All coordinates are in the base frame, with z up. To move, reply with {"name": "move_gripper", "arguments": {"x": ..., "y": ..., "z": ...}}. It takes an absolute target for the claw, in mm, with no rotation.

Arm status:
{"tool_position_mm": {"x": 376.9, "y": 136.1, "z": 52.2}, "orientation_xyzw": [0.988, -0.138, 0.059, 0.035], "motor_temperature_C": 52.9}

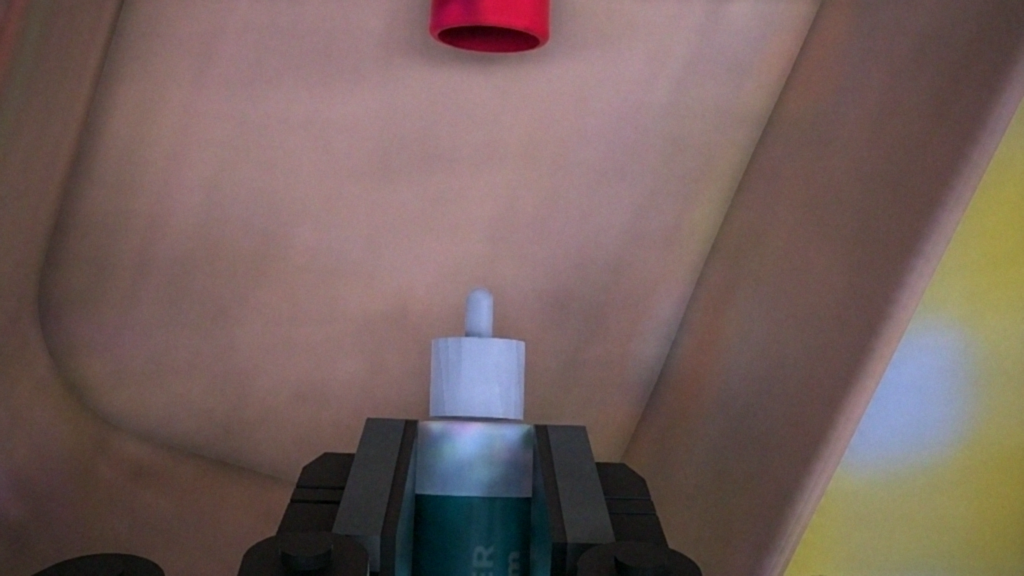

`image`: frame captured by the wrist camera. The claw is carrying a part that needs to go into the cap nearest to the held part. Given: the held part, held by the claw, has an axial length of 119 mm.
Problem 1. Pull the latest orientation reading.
[0.988, -0.138, 0.059, 0.035]
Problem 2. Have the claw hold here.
{"name": "move_gripper", "arguments": {"x": 376.9, "y": 136.1, "z": 52.2}}
